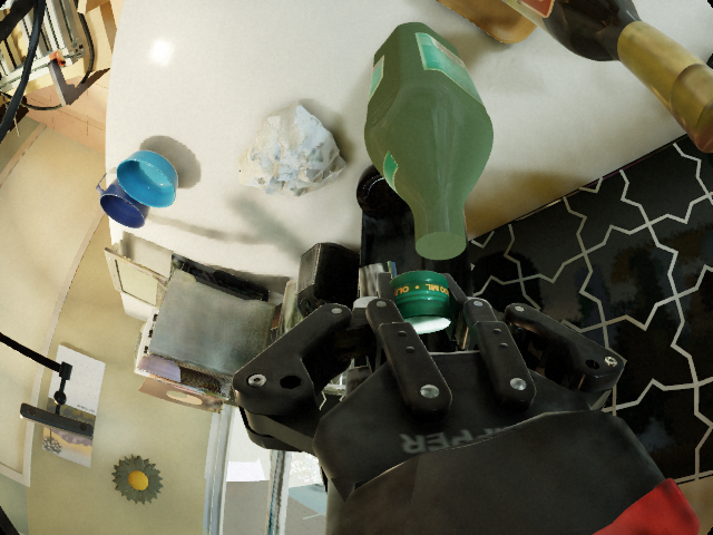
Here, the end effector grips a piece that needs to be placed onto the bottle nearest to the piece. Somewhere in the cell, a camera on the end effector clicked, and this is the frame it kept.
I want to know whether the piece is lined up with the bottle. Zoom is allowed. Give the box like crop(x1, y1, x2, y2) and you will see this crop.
crop(320, 210, 480, 370)
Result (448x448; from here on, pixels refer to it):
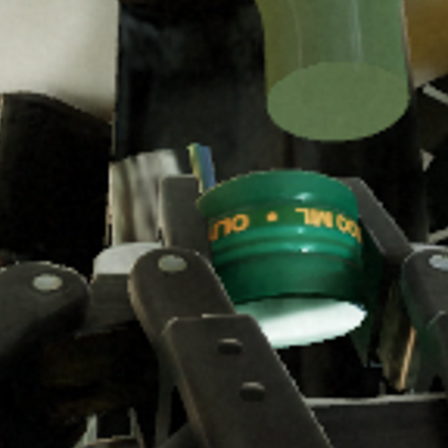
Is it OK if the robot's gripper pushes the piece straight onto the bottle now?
No. Swing the piece's rear end 4 deg left, pivoting on its leading end. Shift the piece 12.3 mm right and 16.8 mm towards the camera. Then slide it straight on.
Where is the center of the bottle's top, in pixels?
[338, 103]
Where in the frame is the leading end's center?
[274, 205]
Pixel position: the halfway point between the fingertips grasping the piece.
[258, 220]
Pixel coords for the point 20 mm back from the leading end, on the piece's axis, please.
[281, 307]
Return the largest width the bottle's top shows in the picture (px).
143 px
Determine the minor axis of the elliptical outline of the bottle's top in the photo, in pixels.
79 px
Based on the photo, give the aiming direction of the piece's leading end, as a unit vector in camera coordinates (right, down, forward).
[0.02, -0.88, 0.47]
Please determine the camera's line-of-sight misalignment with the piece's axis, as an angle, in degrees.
65 deg
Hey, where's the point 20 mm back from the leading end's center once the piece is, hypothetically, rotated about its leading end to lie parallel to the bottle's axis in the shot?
[273, 306]
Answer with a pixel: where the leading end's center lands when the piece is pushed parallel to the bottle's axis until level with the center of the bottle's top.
[273, 154]
